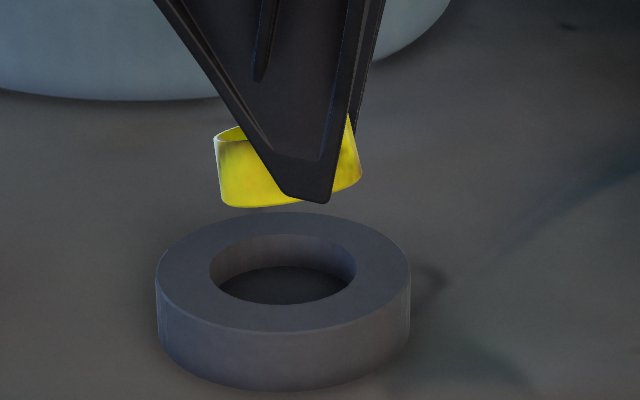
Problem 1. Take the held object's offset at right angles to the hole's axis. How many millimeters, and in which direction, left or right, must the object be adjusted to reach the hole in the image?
3 mm, left
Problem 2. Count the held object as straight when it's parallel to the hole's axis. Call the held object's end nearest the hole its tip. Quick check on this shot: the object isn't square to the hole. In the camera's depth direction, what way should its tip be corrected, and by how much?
Away from the camera, 15.4°
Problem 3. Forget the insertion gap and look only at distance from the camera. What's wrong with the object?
Too close to the camera.
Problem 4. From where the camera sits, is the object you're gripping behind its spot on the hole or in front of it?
In front
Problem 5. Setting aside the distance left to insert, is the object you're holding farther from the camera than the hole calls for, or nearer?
Nearer
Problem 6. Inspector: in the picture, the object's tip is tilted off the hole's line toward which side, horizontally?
Right
